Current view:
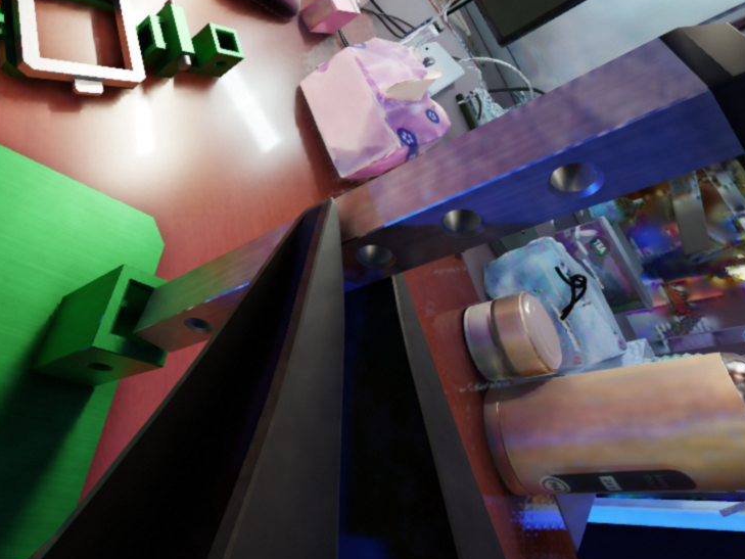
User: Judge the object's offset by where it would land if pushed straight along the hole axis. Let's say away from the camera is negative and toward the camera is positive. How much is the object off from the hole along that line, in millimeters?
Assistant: -3.4 mm

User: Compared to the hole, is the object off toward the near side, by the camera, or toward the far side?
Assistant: Toward the far side, 3.4 mm.

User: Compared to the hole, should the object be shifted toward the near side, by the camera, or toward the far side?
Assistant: Toward the near side, 3.4 mm.

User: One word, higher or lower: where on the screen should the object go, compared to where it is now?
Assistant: higher

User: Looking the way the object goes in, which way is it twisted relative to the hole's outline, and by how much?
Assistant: Clockwise, 9°

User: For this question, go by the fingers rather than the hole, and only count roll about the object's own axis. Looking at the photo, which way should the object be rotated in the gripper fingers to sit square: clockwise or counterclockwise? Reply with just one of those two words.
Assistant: counterclockwise

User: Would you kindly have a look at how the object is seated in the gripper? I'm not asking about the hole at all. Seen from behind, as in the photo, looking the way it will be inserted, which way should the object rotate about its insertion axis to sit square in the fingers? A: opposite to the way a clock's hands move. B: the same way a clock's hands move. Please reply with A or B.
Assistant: A

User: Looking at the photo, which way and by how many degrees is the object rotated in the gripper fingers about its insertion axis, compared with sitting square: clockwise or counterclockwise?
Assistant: clockwise, 6°
